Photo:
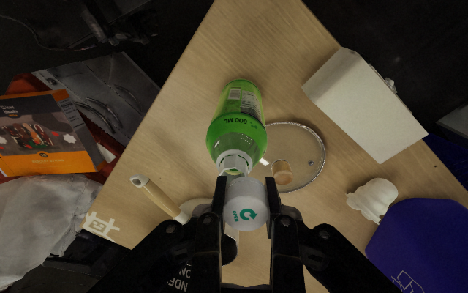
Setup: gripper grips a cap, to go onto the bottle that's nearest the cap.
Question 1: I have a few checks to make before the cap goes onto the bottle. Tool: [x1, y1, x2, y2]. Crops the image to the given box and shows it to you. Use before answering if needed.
[200, 140, 310, 250]
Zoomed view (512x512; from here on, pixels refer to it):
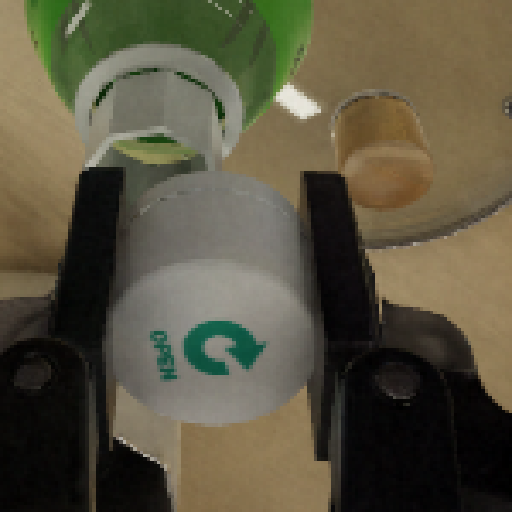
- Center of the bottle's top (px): [152, 182]
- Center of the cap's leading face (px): [211, 249]
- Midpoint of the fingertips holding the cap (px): [212, 213]
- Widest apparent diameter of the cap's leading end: 194 px
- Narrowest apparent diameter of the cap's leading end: 153 px
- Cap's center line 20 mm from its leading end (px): [211, 345]
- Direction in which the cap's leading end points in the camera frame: [0.06, -0.43, 0.90]
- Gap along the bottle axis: 19 mm
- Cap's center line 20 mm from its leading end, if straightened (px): [210, 357]
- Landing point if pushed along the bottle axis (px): [213, 167]

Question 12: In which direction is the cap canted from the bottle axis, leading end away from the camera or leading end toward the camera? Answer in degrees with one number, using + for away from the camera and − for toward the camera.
6

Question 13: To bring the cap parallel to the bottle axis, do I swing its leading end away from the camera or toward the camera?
Toward

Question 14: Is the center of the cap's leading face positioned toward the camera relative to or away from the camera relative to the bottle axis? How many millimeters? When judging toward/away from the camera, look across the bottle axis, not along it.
Toward, 4 mm

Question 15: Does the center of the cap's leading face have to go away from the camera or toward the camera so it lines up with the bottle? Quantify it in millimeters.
Away, 4 mm
